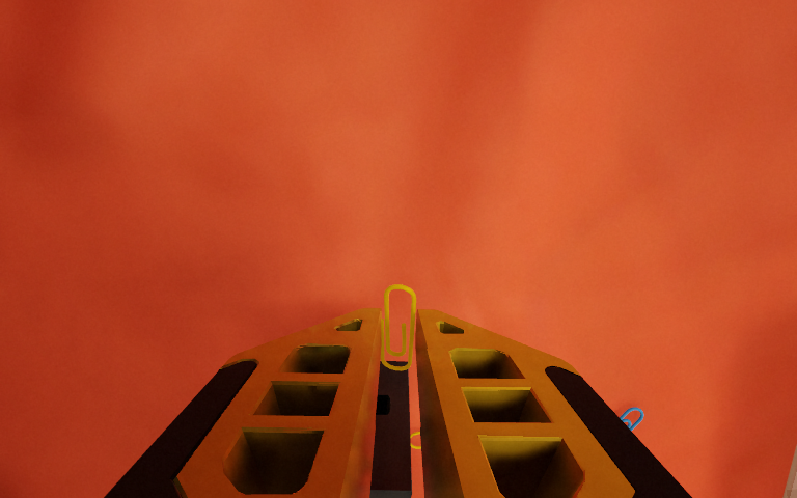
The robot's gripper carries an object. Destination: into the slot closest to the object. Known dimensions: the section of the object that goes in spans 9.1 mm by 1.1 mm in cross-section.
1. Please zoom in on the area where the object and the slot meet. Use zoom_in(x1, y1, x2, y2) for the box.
zoom_in(290, 270, 480, 460)
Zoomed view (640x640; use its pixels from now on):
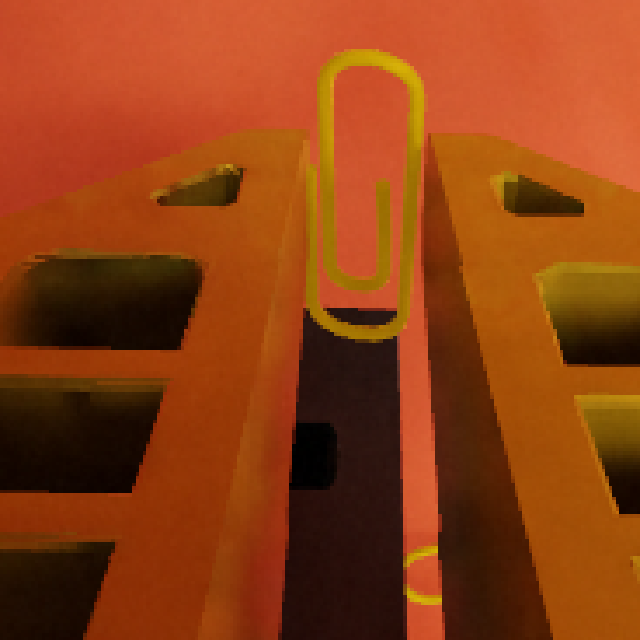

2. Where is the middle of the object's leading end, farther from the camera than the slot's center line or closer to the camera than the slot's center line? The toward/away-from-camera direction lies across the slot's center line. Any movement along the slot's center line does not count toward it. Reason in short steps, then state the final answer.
Leading end at [357, 336], slot at [261, 453]
Gap along the axis ≈ 15.7 mm
Pushed straight in, it lands at [346, 432]
Its miss has a component of 26.4 px farther from the camera
Scale that way ≈ 10.29 px/mm
Offset = 26.4 / 10.29 = 2.6 mm
Answer: Farther

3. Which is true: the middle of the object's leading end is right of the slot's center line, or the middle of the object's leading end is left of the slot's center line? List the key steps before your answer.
Leading end at [357, 336], slot at [261, 453]
Gap along the axis ≈ 15.7 mm
Pushed straight in, it lands at [346, 432]
Its miss has a component of 83.5 px right
Scale that way ≈ 10.78 px/mm
Offset = 83.5 / 10.78 = 7.7 mm
Answer: Right

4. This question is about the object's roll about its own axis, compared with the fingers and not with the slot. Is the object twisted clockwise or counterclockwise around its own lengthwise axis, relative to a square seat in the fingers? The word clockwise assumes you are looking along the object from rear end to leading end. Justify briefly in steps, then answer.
Across its leading end, its midline runs from [319, 330] to [394, 343]
Square in the fingers, that would run from [318, 336] to [395, 337]
So it's rolled about 10° clockwise
Answer: Clockwise

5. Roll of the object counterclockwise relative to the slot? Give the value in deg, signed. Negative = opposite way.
-10

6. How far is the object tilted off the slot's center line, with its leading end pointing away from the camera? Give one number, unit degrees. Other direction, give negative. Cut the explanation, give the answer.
1

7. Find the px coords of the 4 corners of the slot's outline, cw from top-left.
[187, 418], [339, 422], [339, 489], [180, 485]

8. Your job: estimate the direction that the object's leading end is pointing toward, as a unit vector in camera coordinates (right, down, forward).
[-0.01, 0.76, 0.65]

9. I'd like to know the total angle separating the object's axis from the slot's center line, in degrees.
3 deg
